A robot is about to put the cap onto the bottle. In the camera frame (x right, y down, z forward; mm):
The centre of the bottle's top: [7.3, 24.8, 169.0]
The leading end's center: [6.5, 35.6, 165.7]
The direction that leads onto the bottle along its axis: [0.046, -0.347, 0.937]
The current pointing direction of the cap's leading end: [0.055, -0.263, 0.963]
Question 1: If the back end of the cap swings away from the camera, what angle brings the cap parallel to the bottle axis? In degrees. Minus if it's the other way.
5
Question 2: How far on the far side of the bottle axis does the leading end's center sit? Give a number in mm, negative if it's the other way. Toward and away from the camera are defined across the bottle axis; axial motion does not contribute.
8.9
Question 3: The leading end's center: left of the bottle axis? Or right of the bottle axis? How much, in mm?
Left, 0.5 mm
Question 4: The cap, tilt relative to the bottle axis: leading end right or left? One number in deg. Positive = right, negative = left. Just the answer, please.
1
